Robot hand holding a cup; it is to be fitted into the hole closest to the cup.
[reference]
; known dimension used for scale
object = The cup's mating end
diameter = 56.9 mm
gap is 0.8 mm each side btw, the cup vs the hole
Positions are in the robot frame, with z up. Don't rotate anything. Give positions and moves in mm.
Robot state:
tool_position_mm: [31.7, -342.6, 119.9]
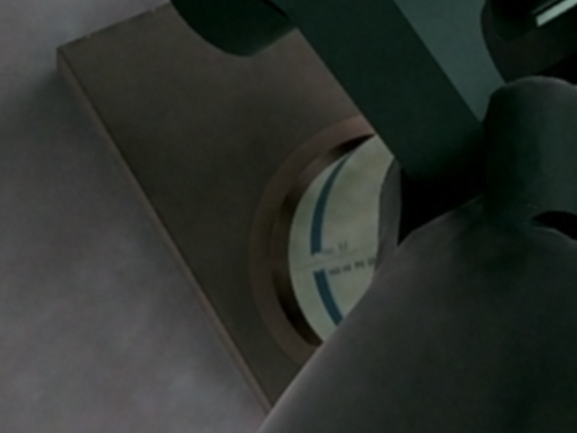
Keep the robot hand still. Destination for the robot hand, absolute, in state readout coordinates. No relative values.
[31.7, -342.6, 119.9]
